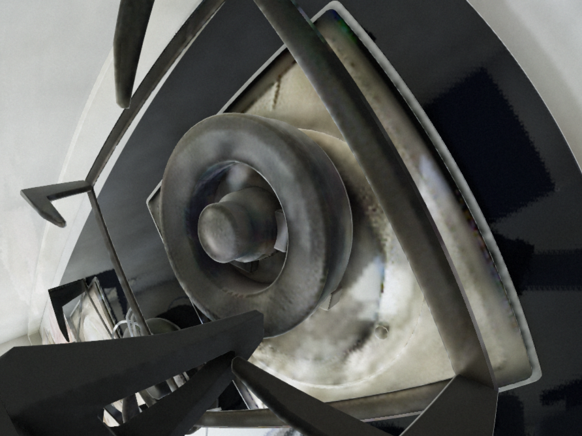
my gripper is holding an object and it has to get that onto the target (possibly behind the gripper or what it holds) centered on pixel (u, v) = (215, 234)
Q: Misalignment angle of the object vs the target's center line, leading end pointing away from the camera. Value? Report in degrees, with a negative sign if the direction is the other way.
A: 1

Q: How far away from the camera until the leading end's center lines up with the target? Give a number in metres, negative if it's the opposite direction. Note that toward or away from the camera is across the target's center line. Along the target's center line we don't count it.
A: -0.0084

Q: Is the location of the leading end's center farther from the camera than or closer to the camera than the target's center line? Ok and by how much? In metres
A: 0.0084 m farther
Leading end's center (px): (202, 247)
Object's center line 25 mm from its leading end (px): (165, 258)
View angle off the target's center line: 49 deg
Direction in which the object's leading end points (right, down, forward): [0.58, -0.23, 0.78]
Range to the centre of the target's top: 17.8 cm
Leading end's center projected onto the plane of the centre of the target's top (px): (207, 245)
